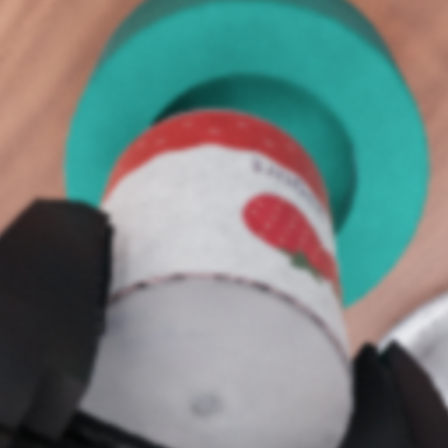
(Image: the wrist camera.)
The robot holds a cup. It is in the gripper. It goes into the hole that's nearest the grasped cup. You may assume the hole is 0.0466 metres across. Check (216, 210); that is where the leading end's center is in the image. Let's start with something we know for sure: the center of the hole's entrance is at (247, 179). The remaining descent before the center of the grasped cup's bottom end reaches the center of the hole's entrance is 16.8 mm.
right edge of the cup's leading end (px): (327, 212)
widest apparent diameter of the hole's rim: 221 px
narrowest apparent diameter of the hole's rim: 202 px
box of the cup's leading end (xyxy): [106, 107, 327, 302]
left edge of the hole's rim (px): (136, 178)
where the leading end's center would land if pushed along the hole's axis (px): (217, 176)

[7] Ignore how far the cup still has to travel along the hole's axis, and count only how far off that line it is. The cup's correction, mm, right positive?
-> 6.2 mm

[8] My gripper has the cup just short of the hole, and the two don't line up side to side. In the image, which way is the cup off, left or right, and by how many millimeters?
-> Left, 6.2 mm

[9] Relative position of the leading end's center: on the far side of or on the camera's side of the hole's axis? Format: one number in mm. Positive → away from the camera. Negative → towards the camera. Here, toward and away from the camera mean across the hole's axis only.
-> -0.6

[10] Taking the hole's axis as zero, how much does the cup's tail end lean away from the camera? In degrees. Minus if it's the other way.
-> 4

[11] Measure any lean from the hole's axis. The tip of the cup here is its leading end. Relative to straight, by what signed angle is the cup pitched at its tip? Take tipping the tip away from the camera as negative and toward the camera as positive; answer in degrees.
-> +4°
